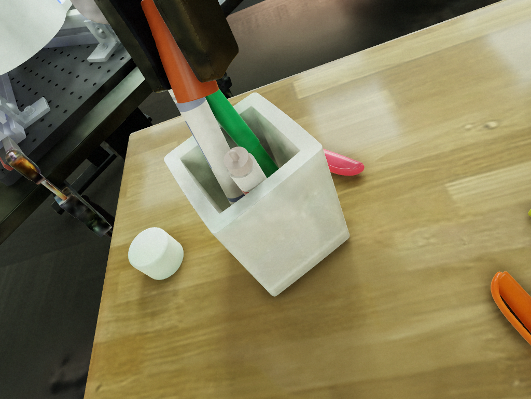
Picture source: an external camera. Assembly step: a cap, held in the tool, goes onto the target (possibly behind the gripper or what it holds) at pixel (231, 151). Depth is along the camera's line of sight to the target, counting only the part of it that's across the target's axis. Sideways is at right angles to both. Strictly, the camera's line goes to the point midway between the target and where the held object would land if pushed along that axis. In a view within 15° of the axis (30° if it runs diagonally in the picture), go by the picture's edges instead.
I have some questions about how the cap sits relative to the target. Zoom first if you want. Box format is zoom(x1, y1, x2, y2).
zoom(120, 10, 290, 180)
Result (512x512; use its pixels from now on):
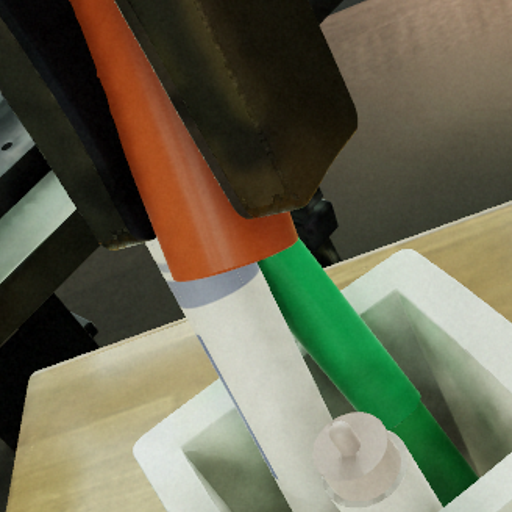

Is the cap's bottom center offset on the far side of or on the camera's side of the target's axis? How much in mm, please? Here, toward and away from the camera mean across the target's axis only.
0 mm

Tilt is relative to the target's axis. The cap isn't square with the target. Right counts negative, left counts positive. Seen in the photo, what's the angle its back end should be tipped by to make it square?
12°

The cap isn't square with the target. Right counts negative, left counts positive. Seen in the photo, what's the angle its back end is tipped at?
-12°

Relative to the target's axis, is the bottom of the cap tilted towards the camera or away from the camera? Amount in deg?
towards, 26 deg
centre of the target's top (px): (336, 425)
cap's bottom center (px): (236, 260)
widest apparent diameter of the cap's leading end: 131 px
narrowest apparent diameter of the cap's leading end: 16 px
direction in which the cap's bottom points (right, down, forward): [0.27, 0.86, 0.44]
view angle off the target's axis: 48 deg
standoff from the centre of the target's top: 32 mm
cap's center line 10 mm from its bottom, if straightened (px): (195, 193)
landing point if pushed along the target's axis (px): (339, 426)
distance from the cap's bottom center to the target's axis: 1 mm
